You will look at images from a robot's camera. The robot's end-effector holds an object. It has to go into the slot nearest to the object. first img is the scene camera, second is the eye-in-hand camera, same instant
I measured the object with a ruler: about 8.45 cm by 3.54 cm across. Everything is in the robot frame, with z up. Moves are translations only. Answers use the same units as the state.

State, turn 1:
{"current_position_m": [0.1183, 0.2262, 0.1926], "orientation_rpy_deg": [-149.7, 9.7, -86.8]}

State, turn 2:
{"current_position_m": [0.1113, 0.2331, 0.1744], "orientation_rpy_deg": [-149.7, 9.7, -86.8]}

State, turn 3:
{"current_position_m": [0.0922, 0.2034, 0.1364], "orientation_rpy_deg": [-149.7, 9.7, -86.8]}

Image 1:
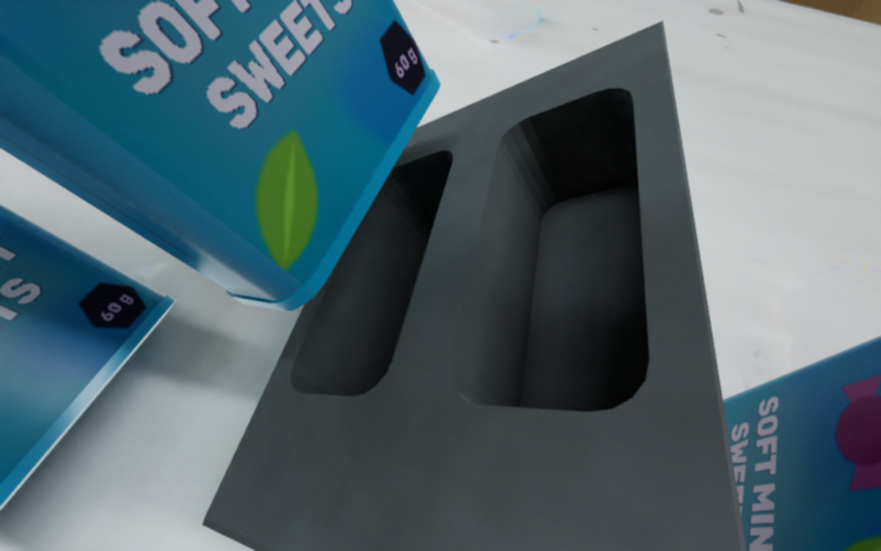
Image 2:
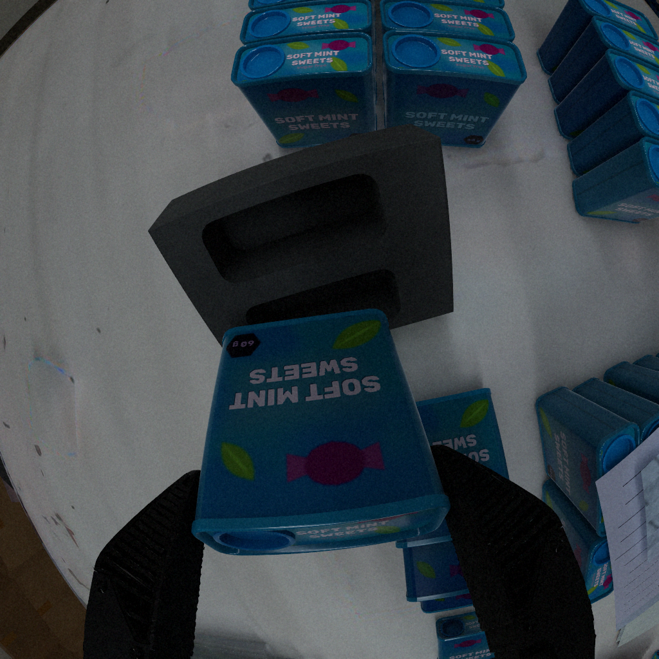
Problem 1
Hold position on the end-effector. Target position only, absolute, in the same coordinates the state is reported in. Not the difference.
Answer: [0.0922, 0.2034, 0.1364]
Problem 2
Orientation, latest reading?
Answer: [-149.7, 9.7, -86.8]
